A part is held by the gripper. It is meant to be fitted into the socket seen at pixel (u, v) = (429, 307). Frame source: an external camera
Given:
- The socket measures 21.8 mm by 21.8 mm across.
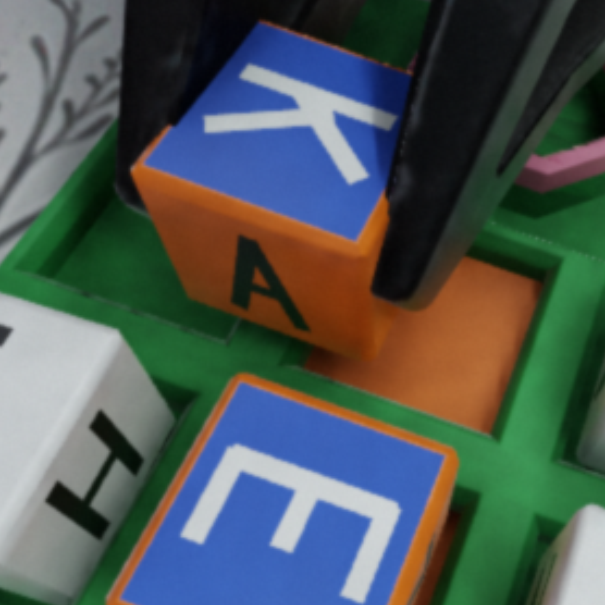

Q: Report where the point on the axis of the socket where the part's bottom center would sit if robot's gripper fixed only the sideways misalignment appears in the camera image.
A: (431, 282)

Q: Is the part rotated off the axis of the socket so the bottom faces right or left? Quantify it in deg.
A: Right, 1°

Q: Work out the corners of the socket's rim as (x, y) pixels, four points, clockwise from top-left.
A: (371, 192), (560, 258), (497, 439), (281, 362)

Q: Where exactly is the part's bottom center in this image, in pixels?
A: (322, 254)

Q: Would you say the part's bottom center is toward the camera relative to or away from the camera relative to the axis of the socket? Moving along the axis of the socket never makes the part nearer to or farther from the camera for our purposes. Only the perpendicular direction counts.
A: Away

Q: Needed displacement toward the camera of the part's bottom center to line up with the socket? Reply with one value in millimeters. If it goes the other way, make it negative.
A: 3.7

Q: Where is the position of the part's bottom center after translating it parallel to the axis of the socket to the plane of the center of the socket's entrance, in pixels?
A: (325, 280)

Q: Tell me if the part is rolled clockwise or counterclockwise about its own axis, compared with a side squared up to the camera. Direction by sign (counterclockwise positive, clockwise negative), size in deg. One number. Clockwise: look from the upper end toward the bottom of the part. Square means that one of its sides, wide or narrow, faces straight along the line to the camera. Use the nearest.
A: -33

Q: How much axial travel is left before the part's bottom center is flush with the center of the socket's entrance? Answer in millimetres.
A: 5.3 mm

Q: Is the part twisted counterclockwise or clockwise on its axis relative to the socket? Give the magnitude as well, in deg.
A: Clockwise, 1°

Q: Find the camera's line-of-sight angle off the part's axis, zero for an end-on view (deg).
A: 33°

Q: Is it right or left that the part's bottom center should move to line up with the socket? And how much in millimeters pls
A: Right, 11.1 mm

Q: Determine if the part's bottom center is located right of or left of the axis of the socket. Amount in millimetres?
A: Left, 11.1 mm
